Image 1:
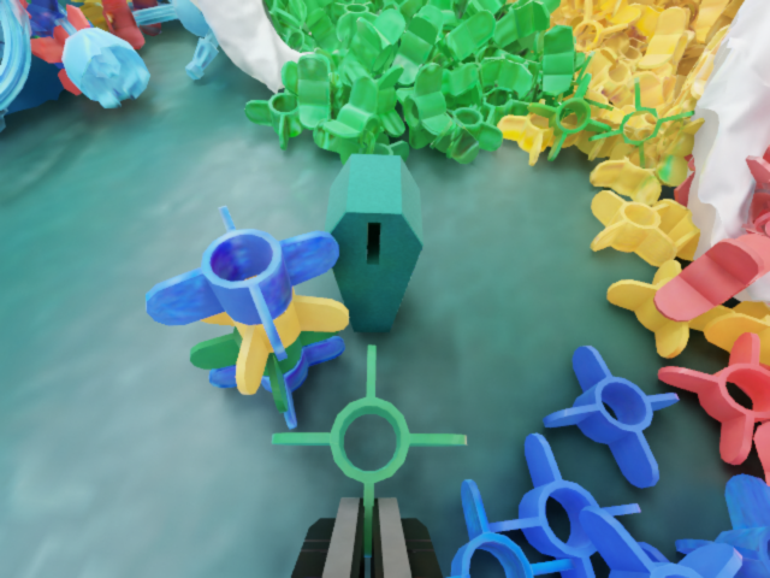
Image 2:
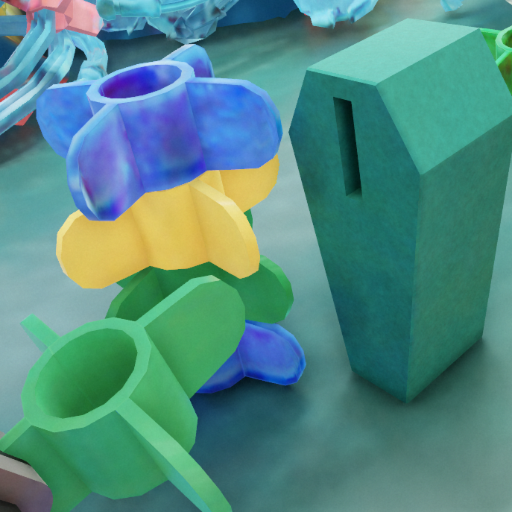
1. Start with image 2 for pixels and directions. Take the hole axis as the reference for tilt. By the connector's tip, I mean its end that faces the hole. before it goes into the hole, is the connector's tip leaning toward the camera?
yes
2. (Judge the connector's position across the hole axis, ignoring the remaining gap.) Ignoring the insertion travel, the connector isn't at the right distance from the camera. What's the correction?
Bring it closer to the camera.
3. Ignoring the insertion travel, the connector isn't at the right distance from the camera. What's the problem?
It's too far from the camera.
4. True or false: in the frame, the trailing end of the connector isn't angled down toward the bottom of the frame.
False
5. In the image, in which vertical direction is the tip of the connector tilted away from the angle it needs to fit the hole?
Up
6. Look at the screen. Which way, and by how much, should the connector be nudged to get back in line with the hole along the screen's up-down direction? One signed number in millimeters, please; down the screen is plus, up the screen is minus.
-11.5 mm
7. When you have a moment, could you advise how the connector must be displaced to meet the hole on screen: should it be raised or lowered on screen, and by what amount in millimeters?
Raised, 11.5 mm
